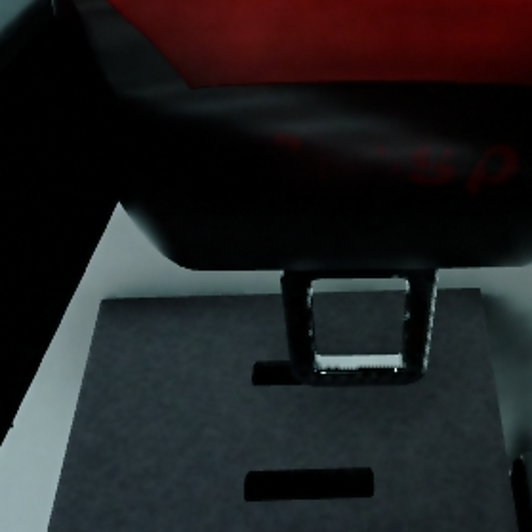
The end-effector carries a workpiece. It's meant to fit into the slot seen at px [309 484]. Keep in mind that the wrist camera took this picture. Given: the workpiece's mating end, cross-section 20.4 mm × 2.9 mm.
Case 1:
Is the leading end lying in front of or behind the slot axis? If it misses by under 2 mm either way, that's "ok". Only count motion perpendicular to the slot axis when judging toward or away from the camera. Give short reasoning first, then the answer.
Leading end at (358, 379), slot at (309, 484)
Gap along the axis ≈ 32.6 mm
Pushed straight in, it lands at (361, 486)
Its miss has a component of 6.4 px toward the viewer
Scale that way ≈ 4.96 px/mm
Offset = 6.4 / 4.96 = 1.3 mm
Final answer: ok
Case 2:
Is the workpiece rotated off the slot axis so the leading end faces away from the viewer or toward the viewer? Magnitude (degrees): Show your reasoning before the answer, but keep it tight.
If it were straight, the workpiece would be seen about 36° from end-on
It's seen about 29° from end-on
Its back end leans 36 - 29 = 7° toward the viewer, so its leading end points away from the viewer
Final answer: 7° away
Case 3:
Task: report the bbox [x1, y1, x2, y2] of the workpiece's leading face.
[299, 370, 418, 388]
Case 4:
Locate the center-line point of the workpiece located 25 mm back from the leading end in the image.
(359, 285)
